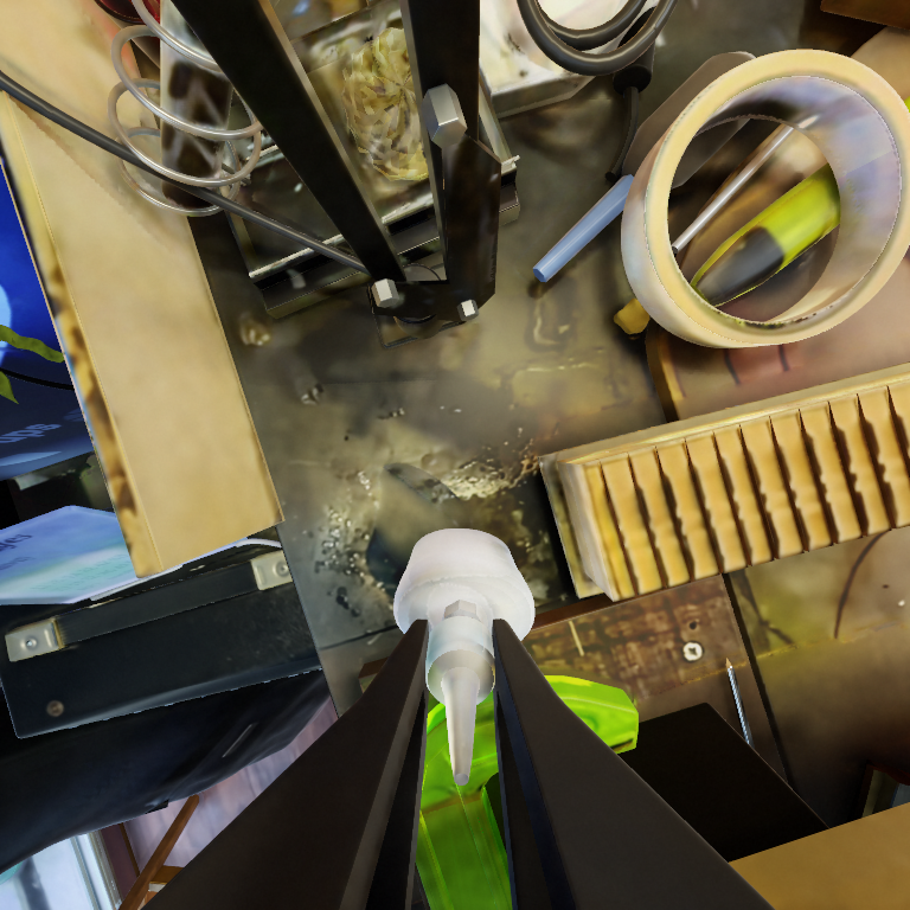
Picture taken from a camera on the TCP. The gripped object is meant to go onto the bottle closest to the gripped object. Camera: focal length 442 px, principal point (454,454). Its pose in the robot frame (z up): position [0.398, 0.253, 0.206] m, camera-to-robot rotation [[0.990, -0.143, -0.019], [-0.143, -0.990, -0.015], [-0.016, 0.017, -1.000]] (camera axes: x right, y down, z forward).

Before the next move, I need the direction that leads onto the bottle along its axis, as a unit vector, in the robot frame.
[0.00, 0.00, -1.00]

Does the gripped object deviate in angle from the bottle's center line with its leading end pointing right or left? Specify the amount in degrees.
1° left

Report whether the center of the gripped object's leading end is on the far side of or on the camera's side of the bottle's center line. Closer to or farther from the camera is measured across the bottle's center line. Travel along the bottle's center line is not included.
Camera's side

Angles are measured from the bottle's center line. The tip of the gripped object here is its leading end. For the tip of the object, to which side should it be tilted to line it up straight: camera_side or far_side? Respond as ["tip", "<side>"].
["tip", "far_side"]

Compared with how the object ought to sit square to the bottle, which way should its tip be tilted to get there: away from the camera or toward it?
Away from the camera

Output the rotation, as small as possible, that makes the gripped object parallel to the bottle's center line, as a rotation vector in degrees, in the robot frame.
[-10, 1, 0]
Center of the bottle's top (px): (462,631)
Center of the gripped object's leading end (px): (460,646)
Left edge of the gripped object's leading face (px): (426,646)
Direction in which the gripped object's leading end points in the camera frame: [0.01, -0.19, 0.98]
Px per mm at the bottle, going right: 3.6
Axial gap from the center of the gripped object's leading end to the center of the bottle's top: 16 mm
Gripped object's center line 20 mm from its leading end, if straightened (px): (459,692)
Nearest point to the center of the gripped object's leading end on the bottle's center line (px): (462,658)
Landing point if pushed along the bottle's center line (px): (460,621)
